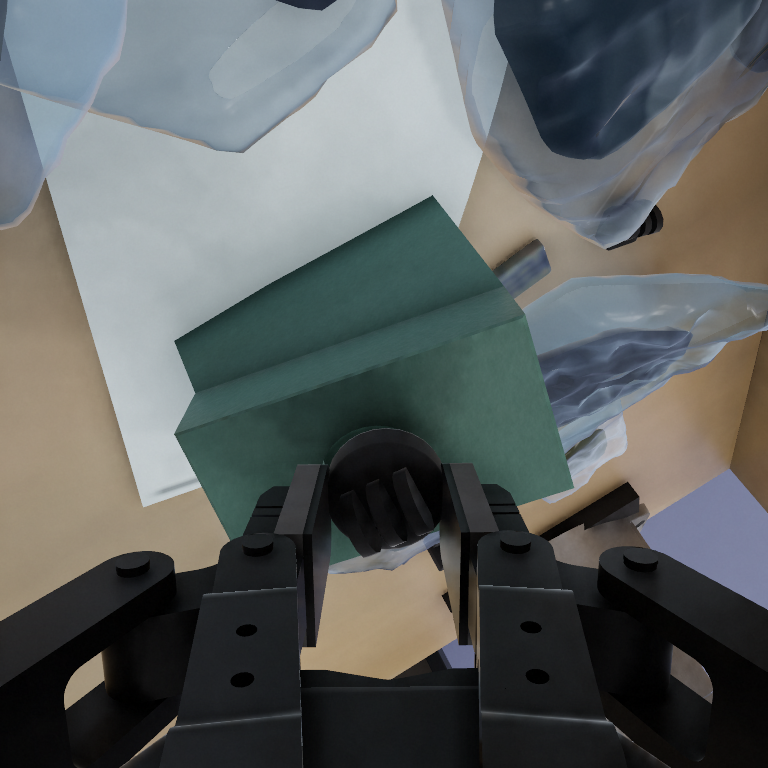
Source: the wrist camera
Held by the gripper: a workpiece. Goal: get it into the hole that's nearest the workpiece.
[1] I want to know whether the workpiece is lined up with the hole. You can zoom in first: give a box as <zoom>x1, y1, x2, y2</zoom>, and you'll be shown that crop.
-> <zoom>230, 330, 510, 610</zoom>
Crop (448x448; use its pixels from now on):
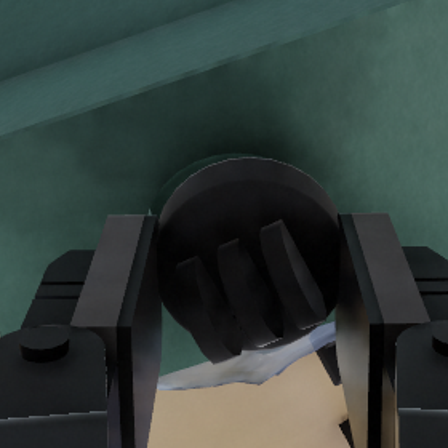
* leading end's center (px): (249, 239)
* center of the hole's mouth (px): (235, 234)
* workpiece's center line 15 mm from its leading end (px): (251, 297)
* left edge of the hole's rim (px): (145, 240)
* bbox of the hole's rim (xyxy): [145, 153, 324, 309]
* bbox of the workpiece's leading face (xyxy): [156, 155, 342, 318]
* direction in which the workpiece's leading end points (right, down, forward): [-0.01, -0.38, 0.92]
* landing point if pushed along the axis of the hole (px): (246, 203)

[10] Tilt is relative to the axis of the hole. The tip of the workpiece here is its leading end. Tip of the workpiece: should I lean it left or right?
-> Left.

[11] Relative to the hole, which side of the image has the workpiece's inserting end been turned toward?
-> Right

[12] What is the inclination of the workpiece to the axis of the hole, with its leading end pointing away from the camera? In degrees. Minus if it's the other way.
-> 0

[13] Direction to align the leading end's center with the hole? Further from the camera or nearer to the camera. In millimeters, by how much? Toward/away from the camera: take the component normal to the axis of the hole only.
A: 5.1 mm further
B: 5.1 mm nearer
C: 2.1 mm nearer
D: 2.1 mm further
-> A

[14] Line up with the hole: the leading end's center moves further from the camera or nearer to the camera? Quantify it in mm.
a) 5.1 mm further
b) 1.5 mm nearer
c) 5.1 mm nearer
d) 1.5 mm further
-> a
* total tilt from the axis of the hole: 2 degrees
